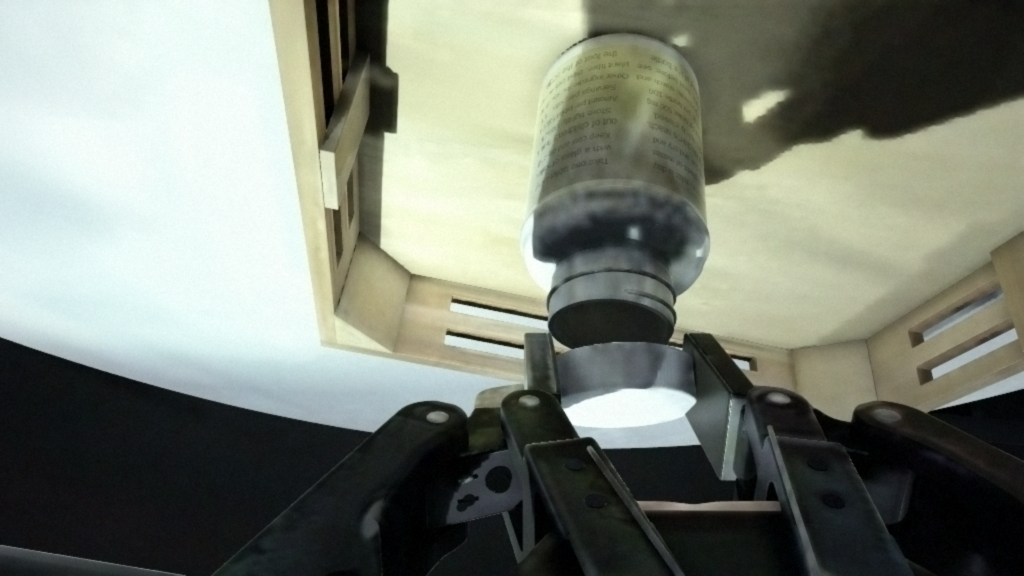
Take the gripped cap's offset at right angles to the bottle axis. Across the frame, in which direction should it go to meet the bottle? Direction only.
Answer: left
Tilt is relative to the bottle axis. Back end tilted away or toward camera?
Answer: away
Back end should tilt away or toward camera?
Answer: toward
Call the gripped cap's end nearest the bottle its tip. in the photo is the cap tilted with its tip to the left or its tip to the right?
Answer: left
